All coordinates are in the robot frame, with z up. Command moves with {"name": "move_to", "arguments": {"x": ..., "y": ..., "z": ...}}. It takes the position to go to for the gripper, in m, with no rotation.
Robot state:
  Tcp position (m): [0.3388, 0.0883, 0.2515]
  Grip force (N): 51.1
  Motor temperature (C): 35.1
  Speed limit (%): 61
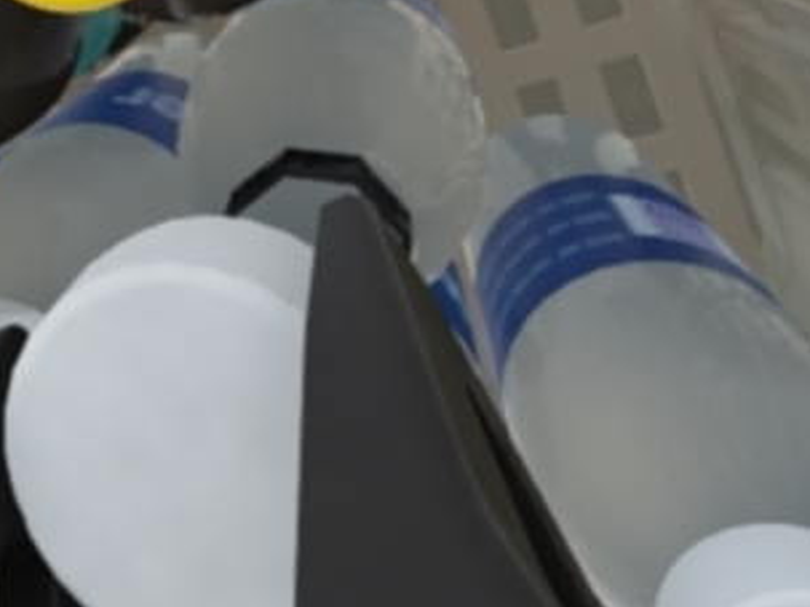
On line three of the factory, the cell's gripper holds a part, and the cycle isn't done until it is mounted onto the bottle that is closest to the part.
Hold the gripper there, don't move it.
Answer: {"name": "move_to", "arguments": {"x": 0.3388, "y": 0.0883, "z": 0.2515}}
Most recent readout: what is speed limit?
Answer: 61%
